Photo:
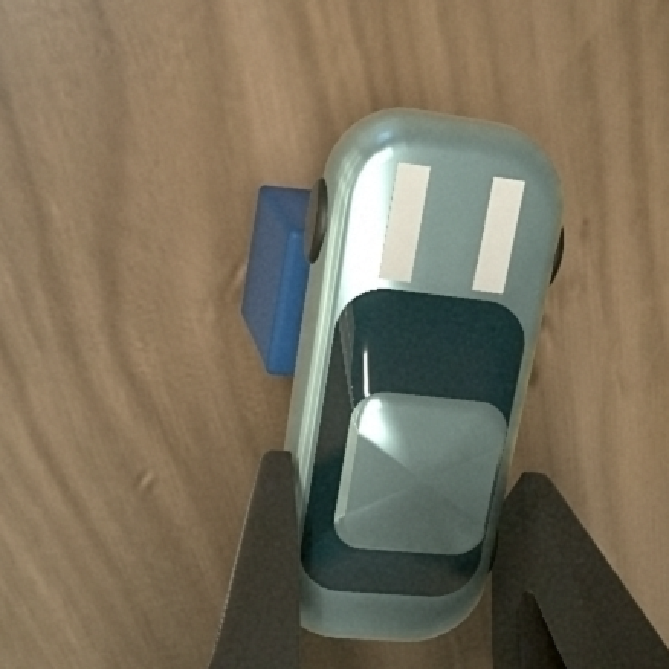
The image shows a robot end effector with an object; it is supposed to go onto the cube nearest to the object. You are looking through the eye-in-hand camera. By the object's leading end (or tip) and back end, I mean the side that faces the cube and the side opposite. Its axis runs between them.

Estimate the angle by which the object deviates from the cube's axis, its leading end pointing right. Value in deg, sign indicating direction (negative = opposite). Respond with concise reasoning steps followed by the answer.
Leading end at (397, 377)
20 mm back along its center line: (431, 424)
If it were straight, that would be at (448, 451)
The difference has a component of 17.9 px left
At about 7.72 px/mm, that's 17.9 / 7.72 = 2.3 mm
Its back end leans asin(2.3 / 20) = 7° that way, so its leading end points right
So: 7

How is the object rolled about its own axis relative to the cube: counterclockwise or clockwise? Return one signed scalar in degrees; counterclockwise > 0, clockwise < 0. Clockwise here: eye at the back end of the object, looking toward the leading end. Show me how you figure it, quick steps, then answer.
Across its leading end, its midline runs from (284, 365) to (504, 388)
Matched to the cube, that would run from (284, 367) to (505, 386)
So it's rolled about 1° clockwise
So: -1

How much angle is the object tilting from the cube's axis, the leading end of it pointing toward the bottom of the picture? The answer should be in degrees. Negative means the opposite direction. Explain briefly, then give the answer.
Leading end at (397, 377)
20 mm back along its center line: (431, 424)
If it were straight, that would be at (448, 451)
The difference has a component of 28.0 px toward the top of the picture
At about 6.89 px/mm, that's 28.0 / 6.89 = 4.1 mm
Its back end leans asin(4.1 / 20) = 12° that way, so its leading end points toward the bottom of the picture
So: 12
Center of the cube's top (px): (353, 311)
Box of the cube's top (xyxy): [264, 229, 443, 383]
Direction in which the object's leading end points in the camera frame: [-0.15, -0.28, 0.95]
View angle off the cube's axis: 29°
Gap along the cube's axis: 22.7 mm
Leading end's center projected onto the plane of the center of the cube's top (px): (352, 312)
